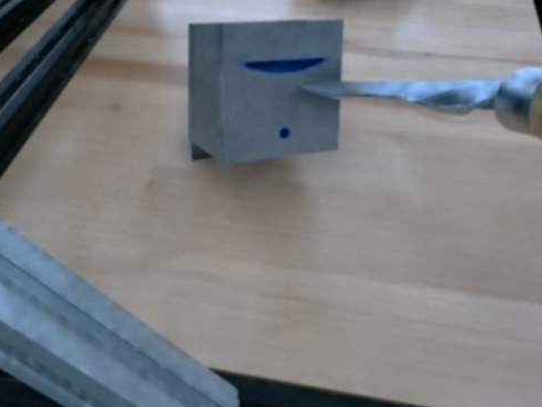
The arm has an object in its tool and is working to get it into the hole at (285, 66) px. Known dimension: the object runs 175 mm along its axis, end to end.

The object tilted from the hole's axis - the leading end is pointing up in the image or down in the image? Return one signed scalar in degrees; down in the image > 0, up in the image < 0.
1.1
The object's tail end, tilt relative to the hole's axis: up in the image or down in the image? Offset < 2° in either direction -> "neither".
neither
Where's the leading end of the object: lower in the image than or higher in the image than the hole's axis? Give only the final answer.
Lower
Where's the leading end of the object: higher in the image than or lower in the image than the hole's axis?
Lower
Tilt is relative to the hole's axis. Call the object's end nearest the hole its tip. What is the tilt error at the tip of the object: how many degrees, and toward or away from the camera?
6.5° toward the camera
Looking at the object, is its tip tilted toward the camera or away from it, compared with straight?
toward
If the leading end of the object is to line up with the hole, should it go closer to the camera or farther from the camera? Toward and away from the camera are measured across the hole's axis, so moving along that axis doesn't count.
Closer
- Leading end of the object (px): x=304, y=82
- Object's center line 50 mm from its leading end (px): x=413, y=100
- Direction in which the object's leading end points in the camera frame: [-0.41, -0.21, 0.89]
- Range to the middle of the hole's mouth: 18.1 cm
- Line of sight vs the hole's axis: 28.8°
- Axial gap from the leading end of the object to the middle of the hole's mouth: 0.2 mm
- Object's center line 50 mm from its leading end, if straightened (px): x=397, y=101
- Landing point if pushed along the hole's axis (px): x=304, y=82
